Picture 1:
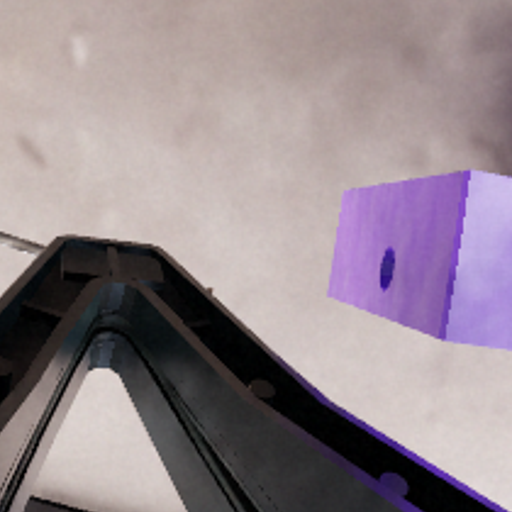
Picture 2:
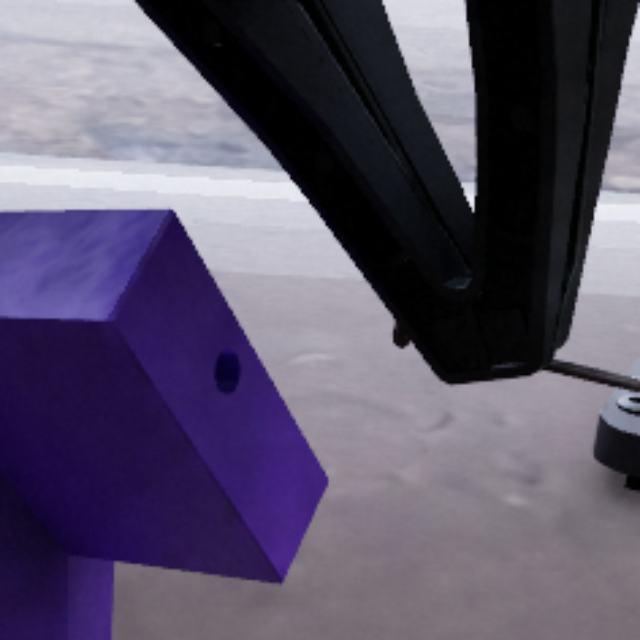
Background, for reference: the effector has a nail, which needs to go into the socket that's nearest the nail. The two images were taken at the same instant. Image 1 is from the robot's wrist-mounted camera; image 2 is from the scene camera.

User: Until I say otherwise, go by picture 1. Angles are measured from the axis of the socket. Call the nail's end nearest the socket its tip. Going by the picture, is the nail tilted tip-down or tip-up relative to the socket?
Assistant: tip-down
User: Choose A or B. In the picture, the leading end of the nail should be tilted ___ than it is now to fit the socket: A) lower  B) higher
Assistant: B
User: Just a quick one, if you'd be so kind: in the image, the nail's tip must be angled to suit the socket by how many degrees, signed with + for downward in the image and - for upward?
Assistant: -8.8°
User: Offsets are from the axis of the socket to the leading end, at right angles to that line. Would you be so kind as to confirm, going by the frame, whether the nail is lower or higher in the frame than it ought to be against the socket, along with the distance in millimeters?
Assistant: Lower, 7.8 mm
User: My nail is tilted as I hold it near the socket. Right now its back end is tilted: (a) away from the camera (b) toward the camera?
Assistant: a
